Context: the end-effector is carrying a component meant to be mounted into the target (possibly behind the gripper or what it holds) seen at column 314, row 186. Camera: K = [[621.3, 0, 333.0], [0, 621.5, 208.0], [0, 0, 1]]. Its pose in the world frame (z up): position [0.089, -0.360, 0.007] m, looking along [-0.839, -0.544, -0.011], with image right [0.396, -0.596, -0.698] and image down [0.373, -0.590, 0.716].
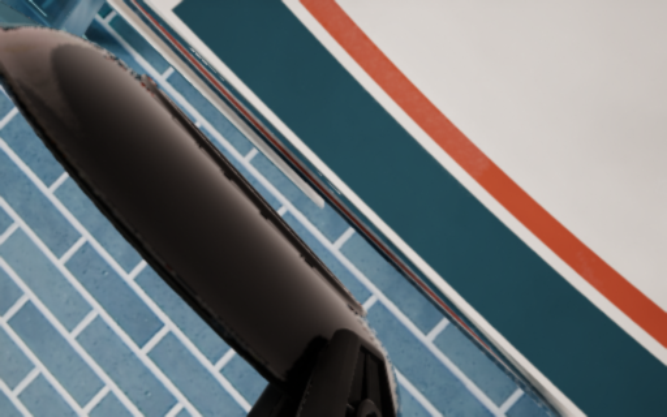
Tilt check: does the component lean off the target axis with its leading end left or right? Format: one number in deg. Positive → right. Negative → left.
+3
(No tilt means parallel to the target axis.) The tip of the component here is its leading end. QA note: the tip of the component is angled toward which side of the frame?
Right
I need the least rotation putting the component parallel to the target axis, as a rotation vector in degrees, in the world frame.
[4, -1, 0]
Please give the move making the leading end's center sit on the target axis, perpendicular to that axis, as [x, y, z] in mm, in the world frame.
[3.1, -8.7, 0.0]
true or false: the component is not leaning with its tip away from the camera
false
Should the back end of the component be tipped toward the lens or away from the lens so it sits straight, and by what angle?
Away from the lens, 3°
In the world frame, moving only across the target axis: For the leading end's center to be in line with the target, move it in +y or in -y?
-y
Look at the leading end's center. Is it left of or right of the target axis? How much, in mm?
Left, 9 mm
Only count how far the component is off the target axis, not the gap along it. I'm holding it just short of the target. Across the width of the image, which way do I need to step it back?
To the right.
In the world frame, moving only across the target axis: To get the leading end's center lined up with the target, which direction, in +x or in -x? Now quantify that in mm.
+x, 3 mm
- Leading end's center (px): [260, 195]
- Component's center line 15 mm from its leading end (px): [220, 231]
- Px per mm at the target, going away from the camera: 0.1
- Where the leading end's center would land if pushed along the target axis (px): [291, 163]
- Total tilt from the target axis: 4 degrees
